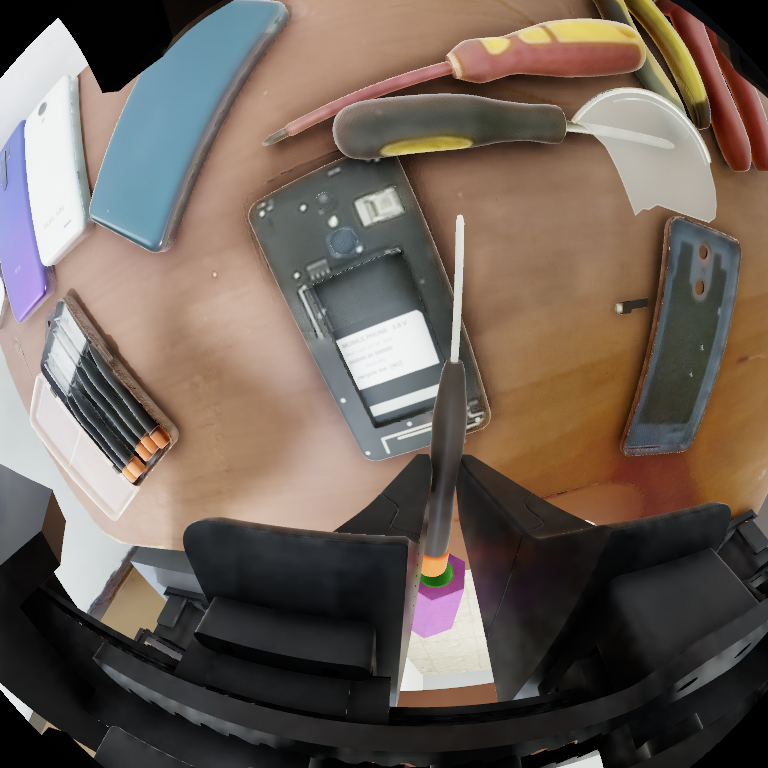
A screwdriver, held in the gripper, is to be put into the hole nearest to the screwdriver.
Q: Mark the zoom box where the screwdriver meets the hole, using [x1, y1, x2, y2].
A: [360, 500, 500, 640]
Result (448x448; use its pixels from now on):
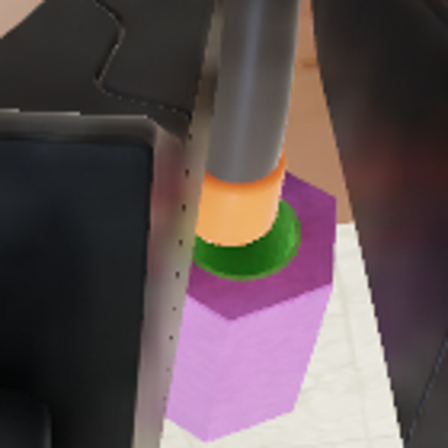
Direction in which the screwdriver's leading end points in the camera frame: [0.00, 0.93, 0.38]
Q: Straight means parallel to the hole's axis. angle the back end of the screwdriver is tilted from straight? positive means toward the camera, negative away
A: -2°
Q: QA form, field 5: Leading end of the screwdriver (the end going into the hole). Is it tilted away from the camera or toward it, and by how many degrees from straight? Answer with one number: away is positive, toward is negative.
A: -2°
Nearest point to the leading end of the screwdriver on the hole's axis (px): (246, 202)
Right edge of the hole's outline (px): (295, 237)
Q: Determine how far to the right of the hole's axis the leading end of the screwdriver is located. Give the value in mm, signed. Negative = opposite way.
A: -1.9
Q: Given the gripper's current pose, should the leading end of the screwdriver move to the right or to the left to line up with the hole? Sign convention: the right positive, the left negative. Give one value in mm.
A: 1.9
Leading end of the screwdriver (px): (228, 214)
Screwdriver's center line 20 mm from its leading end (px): (243, 110)
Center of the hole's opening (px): (241, 231)
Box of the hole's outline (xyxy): [186, 189, 295, 276]
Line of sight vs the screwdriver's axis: 37°
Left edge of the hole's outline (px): (186, 224)
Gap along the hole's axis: 6.8 mm
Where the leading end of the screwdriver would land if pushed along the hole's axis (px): (224, 243)
